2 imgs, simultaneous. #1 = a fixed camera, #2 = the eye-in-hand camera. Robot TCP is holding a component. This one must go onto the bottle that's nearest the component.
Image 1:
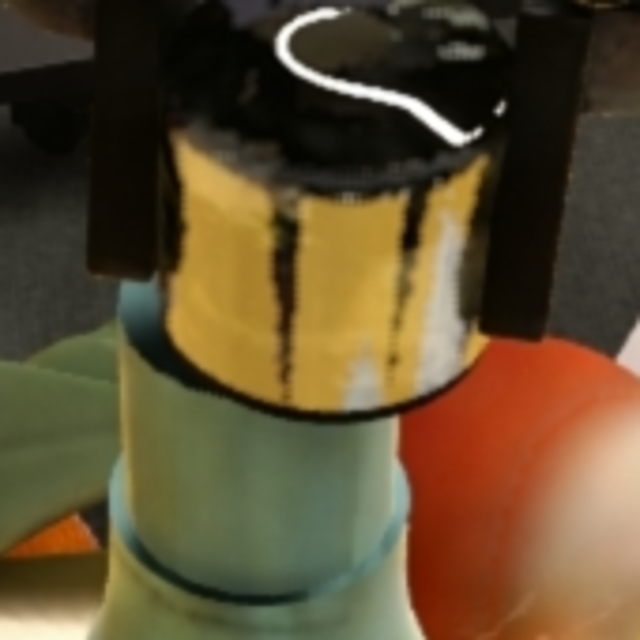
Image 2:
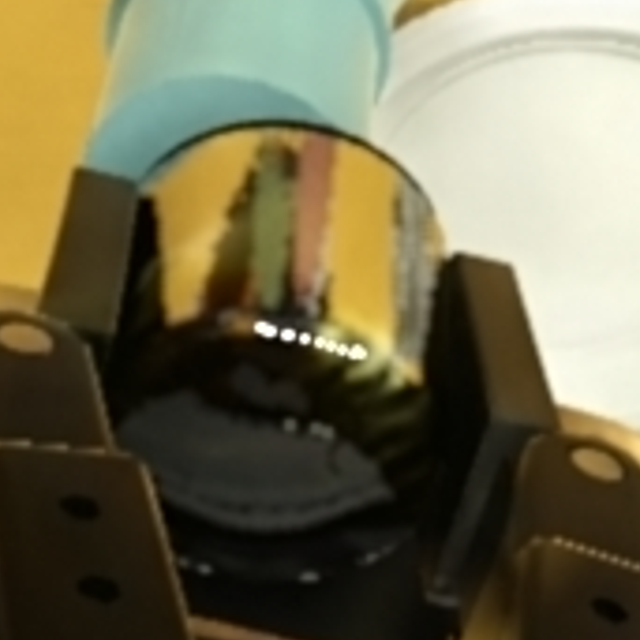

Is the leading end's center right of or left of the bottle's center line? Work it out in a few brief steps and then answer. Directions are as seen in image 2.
Leading end at (282, 250), bottle at (222, 198)
Gap along the axis ≈ 2.7 mm
Pushed straight on, it lands at (283, 235)
Its miss has a component of 65.3 px right
Scale that way ≈ 8.88 px/mm
Offset = 65.3 / 8.88 = 7.4 mm
Final answer: right
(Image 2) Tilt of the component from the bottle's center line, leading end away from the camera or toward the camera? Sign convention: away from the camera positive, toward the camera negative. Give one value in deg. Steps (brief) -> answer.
Leading end at (282, 250)
30 mm back along its center line: (261, 438)
If it were straight, that would be at (261, 439)
The difference has a component of 0.6 px toward the camera
At about 7.1 px/mm, that's 0.6 / 7.1 = 0.1 mm
Its back end leans asin(0.1 / 30) = 0° that way
Final answer: 0
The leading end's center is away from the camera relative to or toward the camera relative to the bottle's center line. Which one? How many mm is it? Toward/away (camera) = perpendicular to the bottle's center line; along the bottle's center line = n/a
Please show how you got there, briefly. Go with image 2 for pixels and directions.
Image 2: leading end at (282, 250), bottle at (222, 198)
Image 1: leading end at (327, 310), bottle at (261, 301)
Let g be the gap along the axis, d the offset away from image 2's camera, and s the offset to the right in image 2
s ≈ 7.4 mm
In image 2 it looks 4.8 mm out along the axis: 0.61 g + 0.79 d - 0.02 s = 4.8
In image 1 it looks -0.8 mm out along the axis: 0.74 g - 0.67 d - 0.01 s = -0.8
Solving: g = 2.8 mm, d = 4.1 mm
Final answer: away, 4.1 mm
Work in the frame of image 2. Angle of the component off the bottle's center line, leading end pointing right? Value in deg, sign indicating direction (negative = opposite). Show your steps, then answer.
Leading end at (282, 250)
30 mm back along its center line: (261, 438)
If it were straight, that would be at (261, 439)
The difference has a component of 0.2 px right
At about 10.05 px/mm, that's 0.2 / 10.05 = 0.0 mm
Its back end leans asin(0.0 / 30) = 0° that way
Final answer: 0
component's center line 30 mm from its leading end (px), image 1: (336, 91)
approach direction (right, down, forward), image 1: [-0.01, 0.70, 0.72]
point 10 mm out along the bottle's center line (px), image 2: (214, 254)
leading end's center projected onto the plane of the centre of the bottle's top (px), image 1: (326, 328)
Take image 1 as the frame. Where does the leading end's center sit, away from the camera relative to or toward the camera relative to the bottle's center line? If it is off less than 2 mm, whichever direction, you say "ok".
toward
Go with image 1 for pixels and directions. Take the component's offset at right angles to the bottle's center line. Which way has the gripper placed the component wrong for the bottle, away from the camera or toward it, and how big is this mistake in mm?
Toward the camera, 4.2 mm.
